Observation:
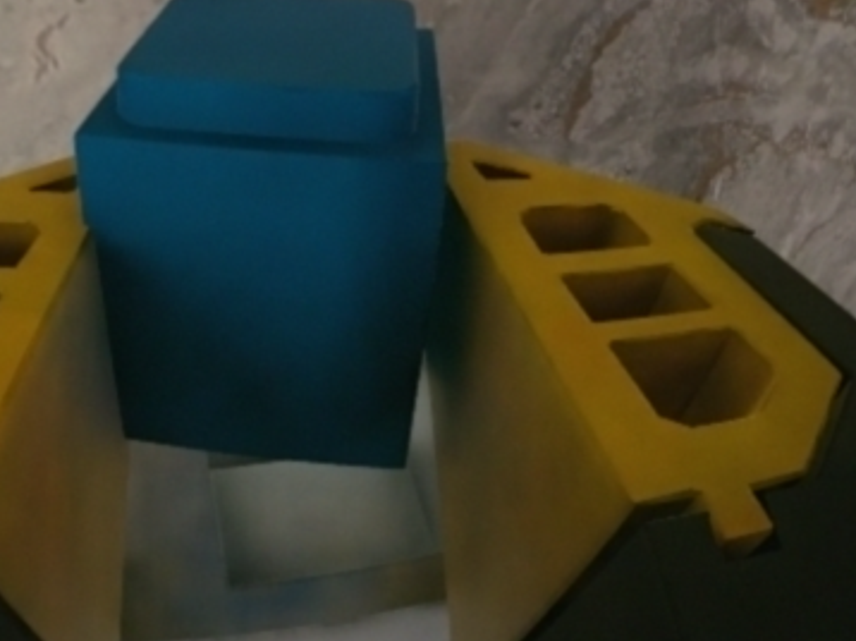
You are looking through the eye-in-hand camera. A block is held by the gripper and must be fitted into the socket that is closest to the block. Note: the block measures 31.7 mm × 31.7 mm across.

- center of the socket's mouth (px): (333, 463)
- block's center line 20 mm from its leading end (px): (277, 228)
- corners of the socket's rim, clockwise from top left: (197, 384), (417, 355), (487, 541), (225, 587)
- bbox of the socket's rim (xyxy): [197, 355, 487, 587]
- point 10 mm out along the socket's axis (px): (337, 424)
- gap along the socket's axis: 22.4 mm
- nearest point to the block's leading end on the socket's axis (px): (342, 367)
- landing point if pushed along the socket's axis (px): (275, 458)

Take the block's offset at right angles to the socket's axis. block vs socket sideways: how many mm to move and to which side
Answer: 8.0 mm, right

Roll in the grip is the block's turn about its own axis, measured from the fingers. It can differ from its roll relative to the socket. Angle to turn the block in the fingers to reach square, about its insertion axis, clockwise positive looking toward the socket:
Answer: -8°

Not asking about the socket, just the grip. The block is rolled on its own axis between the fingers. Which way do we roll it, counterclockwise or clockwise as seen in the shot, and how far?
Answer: Counterclockwise, 8°

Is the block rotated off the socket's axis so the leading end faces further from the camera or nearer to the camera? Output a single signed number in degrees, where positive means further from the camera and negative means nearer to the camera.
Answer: -8

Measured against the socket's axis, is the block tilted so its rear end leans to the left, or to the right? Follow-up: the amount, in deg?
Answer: 0°

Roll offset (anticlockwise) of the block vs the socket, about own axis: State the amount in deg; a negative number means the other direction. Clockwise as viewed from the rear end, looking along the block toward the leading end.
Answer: -17
